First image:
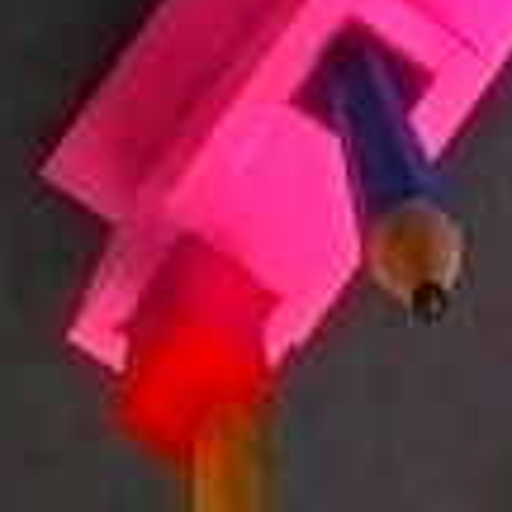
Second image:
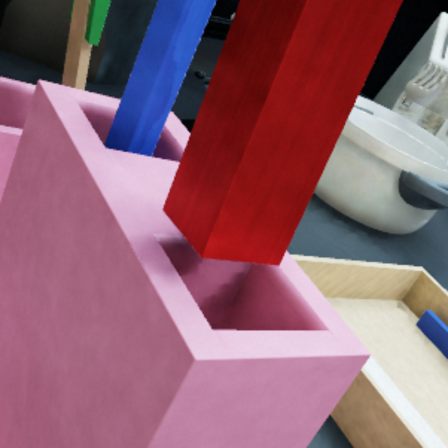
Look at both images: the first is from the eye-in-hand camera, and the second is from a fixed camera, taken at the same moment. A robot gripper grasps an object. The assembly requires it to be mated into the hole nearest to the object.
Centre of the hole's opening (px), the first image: [199, 312]
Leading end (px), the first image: [196, 286]
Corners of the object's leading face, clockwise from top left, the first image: [187, 227], [256, 275], [205, 345], [136, 297]
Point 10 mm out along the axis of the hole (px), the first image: [195, 332]
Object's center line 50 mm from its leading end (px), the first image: [193, 376]
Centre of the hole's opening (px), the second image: [241, 281]
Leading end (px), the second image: [220, 238]
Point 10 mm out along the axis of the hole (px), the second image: [268, 231]
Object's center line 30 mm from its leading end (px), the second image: [295, 57]
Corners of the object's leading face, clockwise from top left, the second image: [160, 210], [235, 221], [280, 267], [200, 259]
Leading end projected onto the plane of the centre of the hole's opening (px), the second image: [208, 260]
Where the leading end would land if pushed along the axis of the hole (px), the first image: [198, 278]
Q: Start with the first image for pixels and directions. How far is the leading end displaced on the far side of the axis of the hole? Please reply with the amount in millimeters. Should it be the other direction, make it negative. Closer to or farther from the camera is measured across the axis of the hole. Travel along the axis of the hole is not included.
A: -6
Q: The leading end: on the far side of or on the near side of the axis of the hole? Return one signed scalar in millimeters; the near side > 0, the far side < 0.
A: +6
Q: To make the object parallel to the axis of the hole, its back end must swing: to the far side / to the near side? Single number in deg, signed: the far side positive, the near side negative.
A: +5
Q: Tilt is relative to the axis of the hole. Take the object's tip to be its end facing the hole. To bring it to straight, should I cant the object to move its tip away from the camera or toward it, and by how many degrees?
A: Tip toward the camera, 5°
